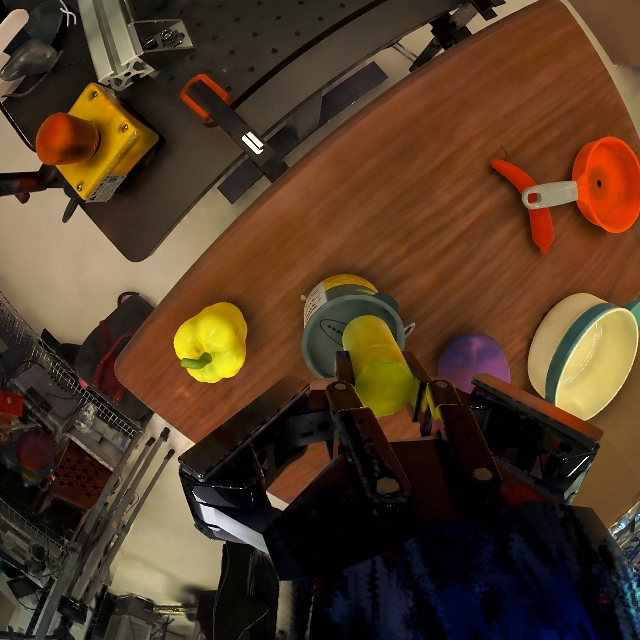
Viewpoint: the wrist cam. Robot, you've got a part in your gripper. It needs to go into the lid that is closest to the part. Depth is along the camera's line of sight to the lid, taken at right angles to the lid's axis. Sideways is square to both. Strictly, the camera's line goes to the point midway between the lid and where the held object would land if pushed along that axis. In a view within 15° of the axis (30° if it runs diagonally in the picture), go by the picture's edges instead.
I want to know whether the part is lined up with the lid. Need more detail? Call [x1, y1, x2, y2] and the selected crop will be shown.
[250, 190, 470, 410]
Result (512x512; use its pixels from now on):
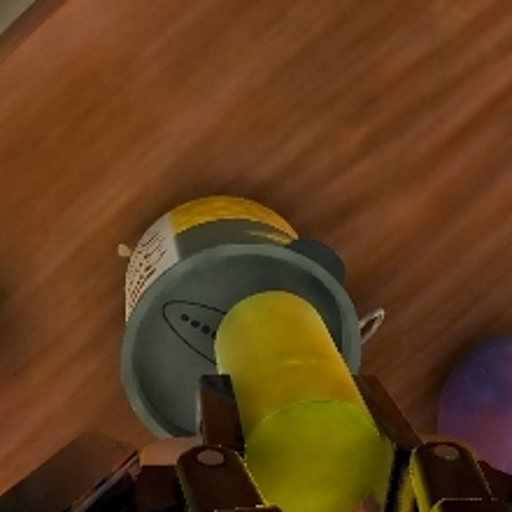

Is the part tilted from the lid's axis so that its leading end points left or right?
Right

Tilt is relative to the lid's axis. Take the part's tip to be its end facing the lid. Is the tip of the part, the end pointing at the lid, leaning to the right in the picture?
Yes

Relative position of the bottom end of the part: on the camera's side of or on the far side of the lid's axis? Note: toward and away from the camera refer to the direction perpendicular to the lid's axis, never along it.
Camera's side

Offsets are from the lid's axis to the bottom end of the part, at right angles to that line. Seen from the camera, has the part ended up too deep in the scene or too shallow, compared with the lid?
Too shallow

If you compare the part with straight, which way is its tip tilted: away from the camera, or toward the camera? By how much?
Away from the camera, 2 degrees

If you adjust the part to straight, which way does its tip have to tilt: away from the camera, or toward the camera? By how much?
Toward the camera, 2 degrees
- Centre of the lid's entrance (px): (243, 361)
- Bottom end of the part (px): (270, 343)
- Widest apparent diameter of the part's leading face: 113 px
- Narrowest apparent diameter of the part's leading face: 101 px
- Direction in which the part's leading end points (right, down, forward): [0.00, -0.36, 0.93]
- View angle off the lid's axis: 28°
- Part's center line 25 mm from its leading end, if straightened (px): (290, 389)
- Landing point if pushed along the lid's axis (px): (268, 338)
